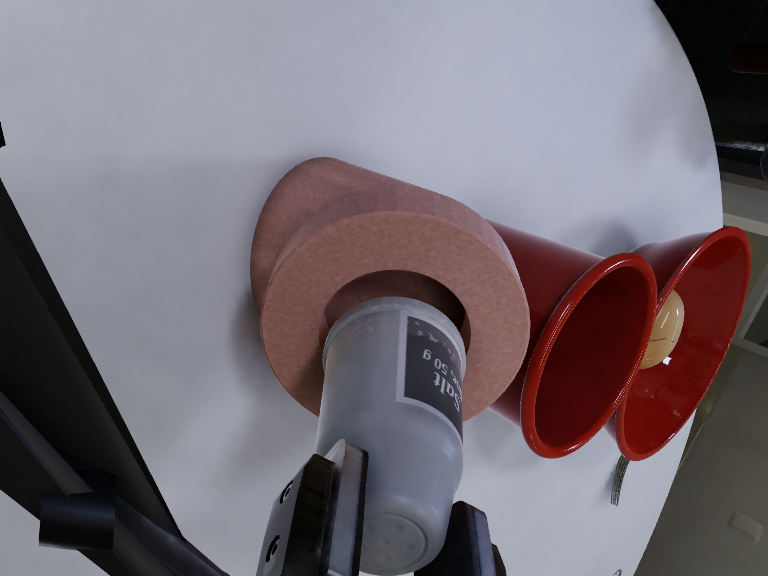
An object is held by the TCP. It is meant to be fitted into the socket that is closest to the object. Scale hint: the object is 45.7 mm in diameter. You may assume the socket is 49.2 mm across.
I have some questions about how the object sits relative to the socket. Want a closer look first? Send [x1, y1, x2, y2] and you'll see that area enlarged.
[160, 156, 580, 576]
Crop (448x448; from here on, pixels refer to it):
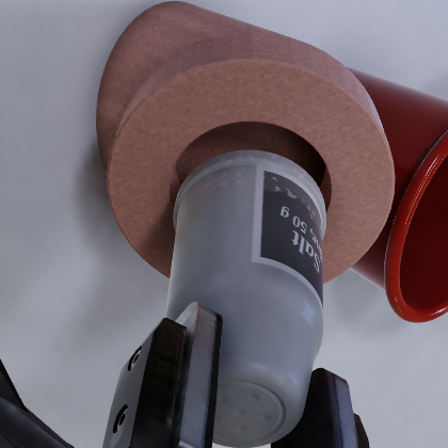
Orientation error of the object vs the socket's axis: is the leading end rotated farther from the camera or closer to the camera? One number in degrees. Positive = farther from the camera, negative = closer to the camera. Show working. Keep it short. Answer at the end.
If it were straight, the object would be seen about 36° from end-on
It's seen about 36° from end-on
Its back end leans 36 - 36 = 0°
=> 0
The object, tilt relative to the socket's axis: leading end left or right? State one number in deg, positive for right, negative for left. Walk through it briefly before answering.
Leading end at (250, 212)
50 mm back along its center line: (243, 334)
If it were straight, that would be at (248, 334)
The difference has a component of 4.9 px left
At about 4.16 px/mm, that's 4.9 / 4.16 = 1.2 mm
Its back end leans asin(1.2 / 50) = 1° that way, so its leading end points right
=> +1
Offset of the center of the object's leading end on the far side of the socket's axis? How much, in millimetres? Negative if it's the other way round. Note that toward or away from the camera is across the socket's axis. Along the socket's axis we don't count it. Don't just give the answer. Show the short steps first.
Leading end at (250, 212), socket at (250, 193)
Gap along the axis ≈ 1.6 mm
Pushed straight in, it lands at (250, 209)
Its miss has a component of 16.5 px farther from the camera
Scale that way ≈ 2.7 px/mm
Offset = 16.5 / 2.7 = 6.1 mm
=> +6.1
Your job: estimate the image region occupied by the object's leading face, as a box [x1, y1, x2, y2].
[175, 148, 325, 270]
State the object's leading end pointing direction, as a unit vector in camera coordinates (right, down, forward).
[0.05, -0.49, 0.87]
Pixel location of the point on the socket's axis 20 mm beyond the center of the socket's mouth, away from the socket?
(249, 233)
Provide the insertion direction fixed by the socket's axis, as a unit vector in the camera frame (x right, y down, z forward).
[0.02, -0.49, 0.87]
